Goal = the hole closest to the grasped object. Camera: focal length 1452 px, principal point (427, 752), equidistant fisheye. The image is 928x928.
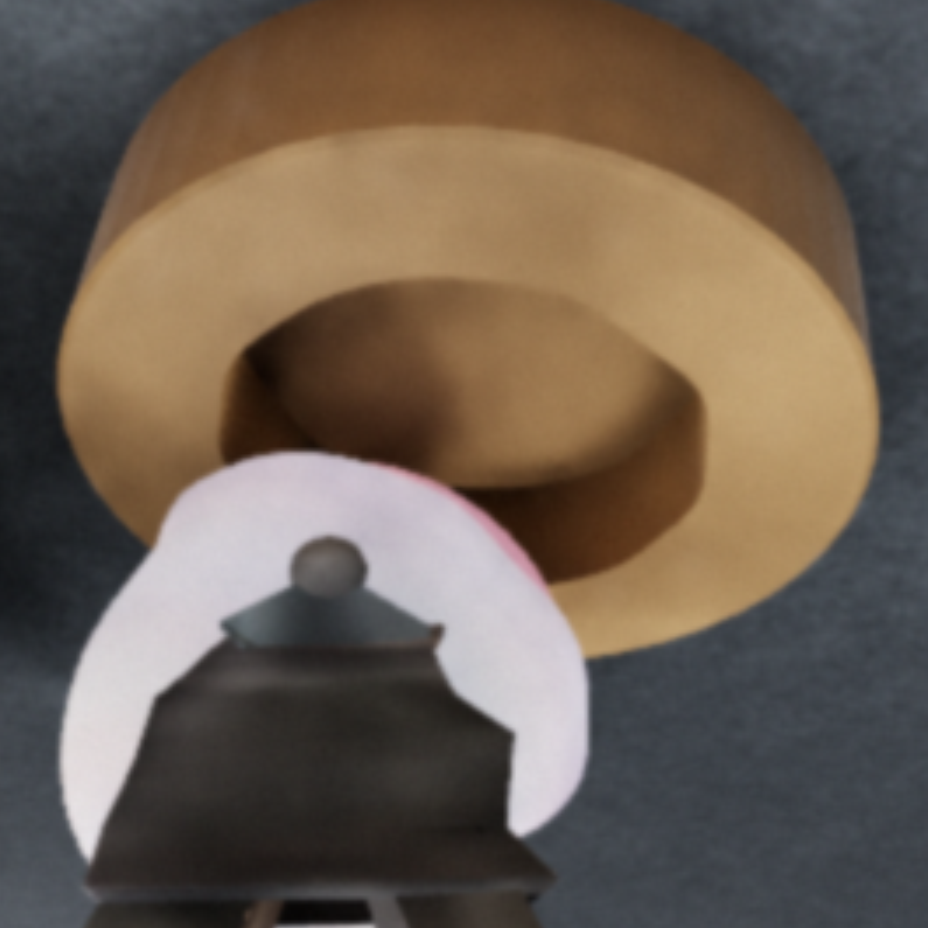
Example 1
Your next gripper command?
Swing the grasped object's rear end 23.4° to the right and 7.7° further from the camera, pivoting on its leading end. Shift the grasped object 3.2 mm to the right and 11.9 mm nearer to the camera. Then guide it straight in.

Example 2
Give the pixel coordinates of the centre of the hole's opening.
(463, 455)

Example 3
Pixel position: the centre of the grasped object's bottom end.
(416, 588)

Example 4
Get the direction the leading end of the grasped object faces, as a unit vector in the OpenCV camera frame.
[0.47, -0.71, 0.53]

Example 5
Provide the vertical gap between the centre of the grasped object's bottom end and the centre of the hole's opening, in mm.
8.1 mm

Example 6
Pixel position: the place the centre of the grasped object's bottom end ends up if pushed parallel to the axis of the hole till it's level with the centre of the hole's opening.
(423, 523)

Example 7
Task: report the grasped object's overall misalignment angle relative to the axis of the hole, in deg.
24.6°
